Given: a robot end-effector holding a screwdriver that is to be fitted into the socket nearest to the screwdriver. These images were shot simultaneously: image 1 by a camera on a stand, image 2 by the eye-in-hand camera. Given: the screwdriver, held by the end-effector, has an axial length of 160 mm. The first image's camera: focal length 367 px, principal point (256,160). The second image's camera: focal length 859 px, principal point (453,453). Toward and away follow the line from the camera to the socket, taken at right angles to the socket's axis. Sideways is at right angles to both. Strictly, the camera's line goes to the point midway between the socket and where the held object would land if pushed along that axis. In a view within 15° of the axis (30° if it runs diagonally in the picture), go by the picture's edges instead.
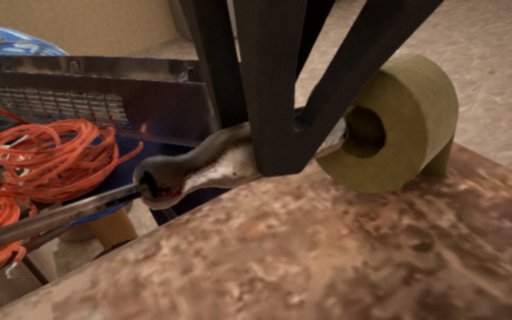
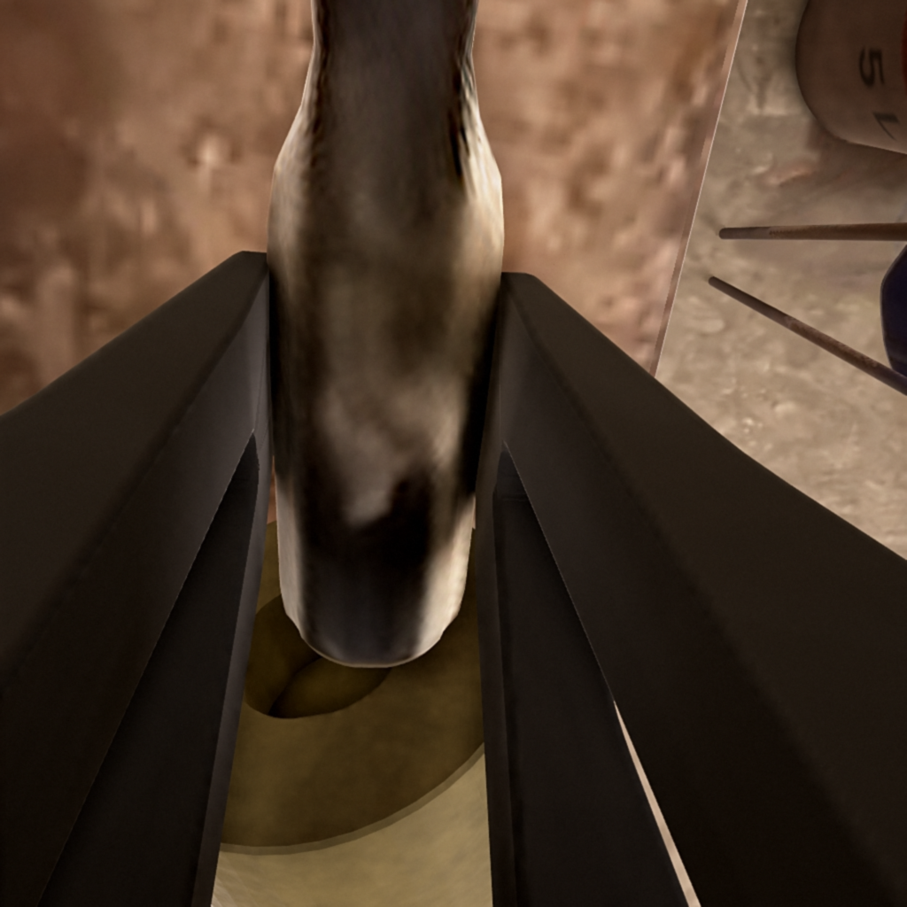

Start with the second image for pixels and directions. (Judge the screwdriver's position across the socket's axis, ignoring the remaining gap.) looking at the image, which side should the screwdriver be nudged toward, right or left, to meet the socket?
left

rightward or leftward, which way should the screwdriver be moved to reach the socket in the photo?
leftward

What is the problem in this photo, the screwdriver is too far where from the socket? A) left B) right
B

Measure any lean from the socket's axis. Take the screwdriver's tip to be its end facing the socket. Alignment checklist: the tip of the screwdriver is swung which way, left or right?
left

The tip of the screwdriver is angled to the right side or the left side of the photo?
It is angled to the left side.

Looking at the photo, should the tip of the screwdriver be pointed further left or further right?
It should be pointed further right.

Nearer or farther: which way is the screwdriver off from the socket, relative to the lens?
Nearer
